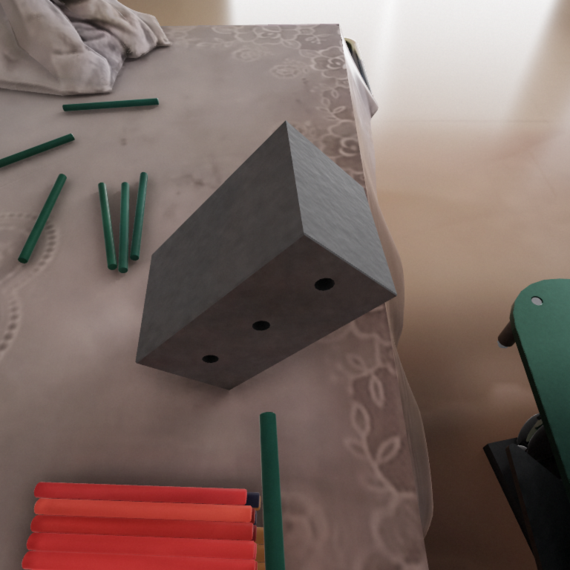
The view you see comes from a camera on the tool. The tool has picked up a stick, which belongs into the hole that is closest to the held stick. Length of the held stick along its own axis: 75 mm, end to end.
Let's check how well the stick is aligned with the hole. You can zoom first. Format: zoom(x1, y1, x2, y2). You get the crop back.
zoom(110, 280, 390, 560)
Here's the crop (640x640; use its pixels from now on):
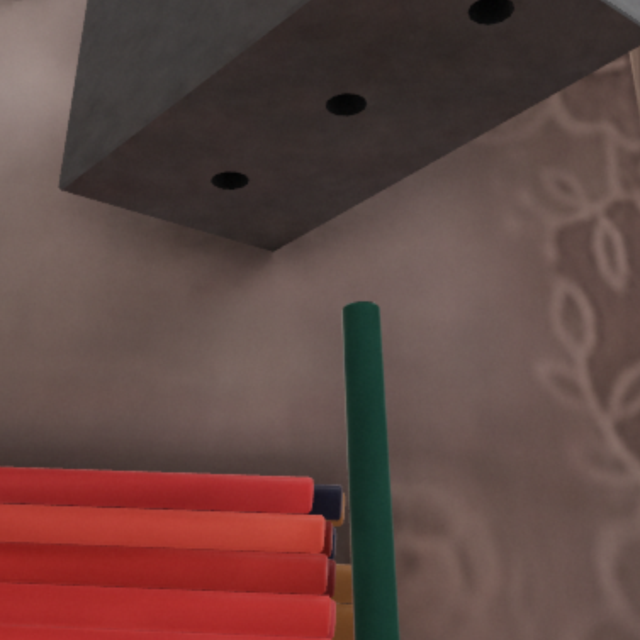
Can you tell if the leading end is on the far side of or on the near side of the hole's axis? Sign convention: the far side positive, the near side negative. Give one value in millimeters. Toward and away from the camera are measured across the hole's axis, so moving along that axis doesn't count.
0.2
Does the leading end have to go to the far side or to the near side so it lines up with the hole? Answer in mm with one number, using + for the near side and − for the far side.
0.2
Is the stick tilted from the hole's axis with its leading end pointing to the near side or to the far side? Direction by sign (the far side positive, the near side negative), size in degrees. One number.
-5
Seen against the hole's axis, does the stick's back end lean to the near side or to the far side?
Far side
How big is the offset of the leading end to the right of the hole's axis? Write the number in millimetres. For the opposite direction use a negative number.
0.3
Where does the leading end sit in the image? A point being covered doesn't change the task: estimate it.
[360, 306]
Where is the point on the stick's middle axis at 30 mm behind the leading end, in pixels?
[373, 569]
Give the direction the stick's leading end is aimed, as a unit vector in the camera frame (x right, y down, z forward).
[-0.07, -0.84, 0.54]
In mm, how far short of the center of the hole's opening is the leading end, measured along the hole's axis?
31.2 mm
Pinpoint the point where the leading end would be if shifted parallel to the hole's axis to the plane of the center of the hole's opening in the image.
[348, 105]
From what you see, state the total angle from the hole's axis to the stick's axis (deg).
5°
